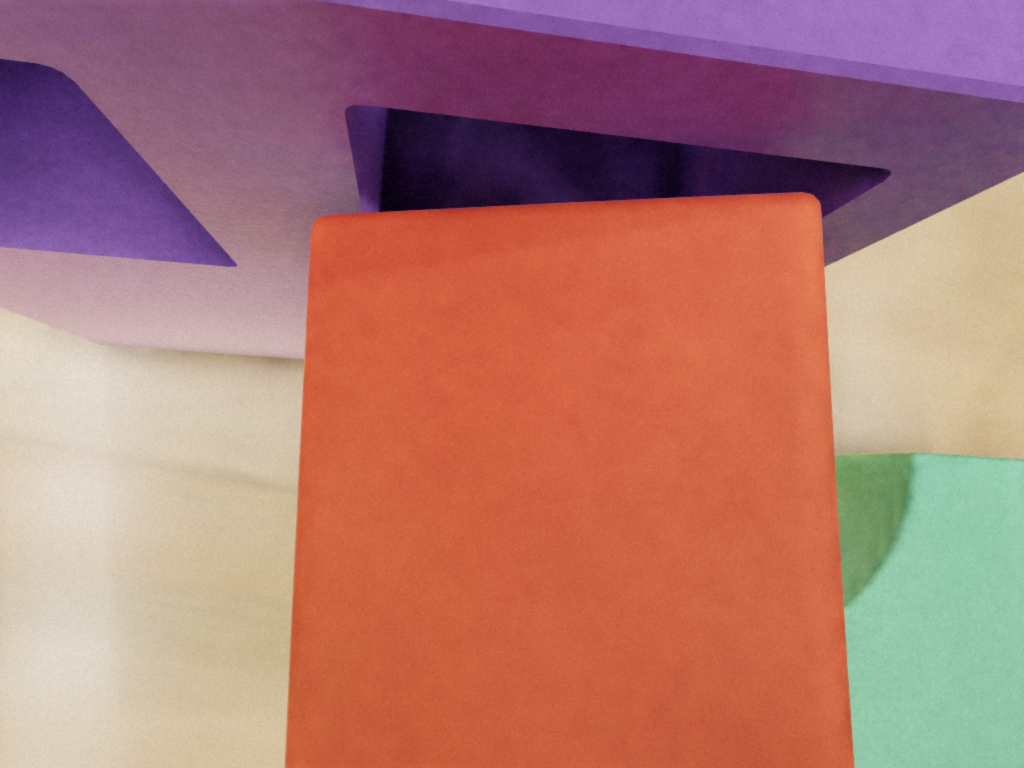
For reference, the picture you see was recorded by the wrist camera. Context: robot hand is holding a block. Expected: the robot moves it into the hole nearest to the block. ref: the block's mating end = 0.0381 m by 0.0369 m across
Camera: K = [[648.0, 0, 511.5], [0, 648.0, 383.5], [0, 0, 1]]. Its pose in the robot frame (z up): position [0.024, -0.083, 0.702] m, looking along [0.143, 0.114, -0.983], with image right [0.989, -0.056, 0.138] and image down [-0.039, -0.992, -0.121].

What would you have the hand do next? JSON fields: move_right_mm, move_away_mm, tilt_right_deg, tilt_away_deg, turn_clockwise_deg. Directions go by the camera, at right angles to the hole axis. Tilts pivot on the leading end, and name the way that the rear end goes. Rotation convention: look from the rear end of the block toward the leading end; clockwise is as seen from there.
{"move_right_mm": 0.1, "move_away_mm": -0.3, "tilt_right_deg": -2, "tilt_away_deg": 1, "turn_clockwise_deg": 16}
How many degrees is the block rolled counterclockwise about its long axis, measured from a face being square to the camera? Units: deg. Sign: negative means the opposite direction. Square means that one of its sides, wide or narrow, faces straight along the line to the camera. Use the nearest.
+3
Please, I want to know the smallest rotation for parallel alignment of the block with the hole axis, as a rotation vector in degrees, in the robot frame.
[1, 0, -2]
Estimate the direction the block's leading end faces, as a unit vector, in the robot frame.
[0.07, 1.00, -0.02]
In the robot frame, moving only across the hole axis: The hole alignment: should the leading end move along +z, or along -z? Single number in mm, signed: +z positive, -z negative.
+0.3
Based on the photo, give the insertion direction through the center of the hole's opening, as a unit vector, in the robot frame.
[0.10, 0.99, 0.00]
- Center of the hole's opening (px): (566, 239)
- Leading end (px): (564, 277)
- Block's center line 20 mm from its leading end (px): (563, 481)
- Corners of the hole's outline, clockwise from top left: (336, 100), (901, 170), (676, 305), (374, 279)
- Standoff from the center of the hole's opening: 3.8 mm
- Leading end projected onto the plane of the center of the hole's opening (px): (565, 240)
